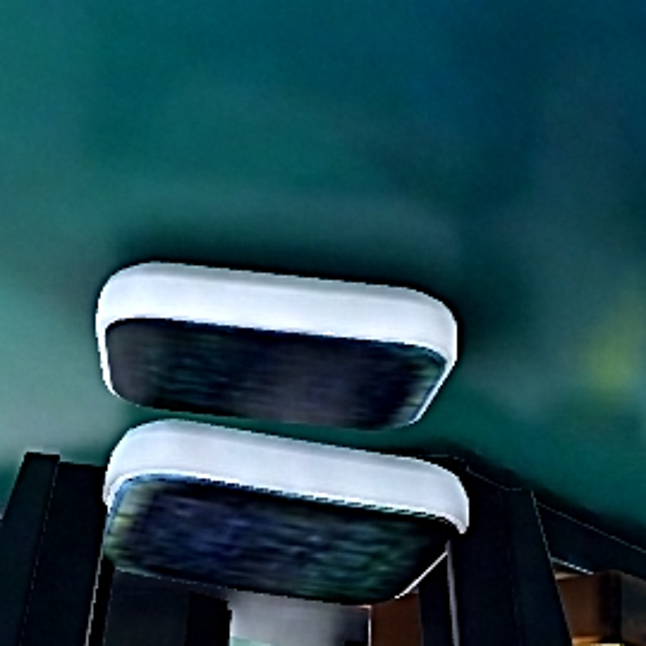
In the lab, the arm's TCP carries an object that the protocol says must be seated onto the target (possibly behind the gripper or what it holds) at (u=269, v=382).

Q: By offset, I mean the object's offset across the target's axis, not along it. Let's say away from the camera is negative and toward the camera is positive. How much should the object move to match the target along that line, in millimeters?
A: +7.0 mm
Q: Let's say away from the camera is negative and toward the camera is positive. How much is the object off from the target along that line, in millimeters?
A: -7.0 mm
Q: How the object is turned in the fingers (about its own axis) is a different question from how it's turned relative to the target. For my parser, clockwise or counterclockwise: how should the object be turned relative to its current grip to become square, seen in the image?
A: counterclockwise
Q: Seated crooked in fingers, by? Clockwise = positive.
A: +10°
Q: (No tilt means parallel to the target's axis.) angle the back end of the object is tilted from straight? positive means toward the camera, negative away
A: +11°
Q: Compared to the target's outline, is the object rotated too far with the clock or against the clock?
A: with
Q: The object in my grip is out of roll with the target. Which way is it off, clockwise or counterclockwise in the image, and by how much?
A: Clockwise, by 9°.
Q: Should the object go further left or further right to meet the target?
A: left
